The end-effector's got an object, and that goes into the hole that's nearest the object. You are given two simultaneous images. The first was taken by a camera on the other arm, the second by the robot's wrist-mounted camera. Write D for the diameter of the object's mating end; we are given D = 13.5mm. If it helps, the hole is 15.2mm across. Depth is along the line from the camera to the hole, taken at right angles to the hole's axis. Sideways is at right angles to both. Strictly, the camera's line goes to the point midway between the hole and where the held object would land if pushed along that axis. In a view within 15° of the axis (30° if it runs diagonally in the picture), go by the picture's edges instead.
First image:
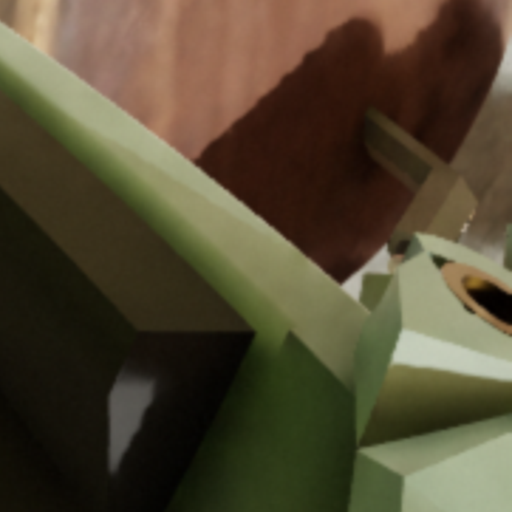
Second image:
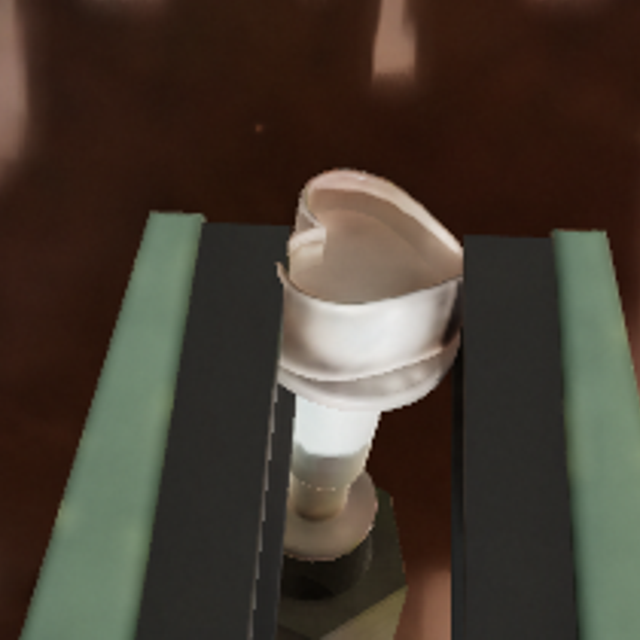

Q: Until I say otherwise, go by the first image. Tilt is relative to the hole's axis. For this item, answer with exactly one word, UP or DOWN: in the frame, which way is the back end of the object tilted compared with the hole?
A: DOWN
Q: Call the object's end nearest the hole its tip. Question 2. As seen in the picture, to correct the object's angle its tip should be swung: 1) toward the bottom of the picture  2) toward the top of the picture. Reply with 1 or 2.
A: 1
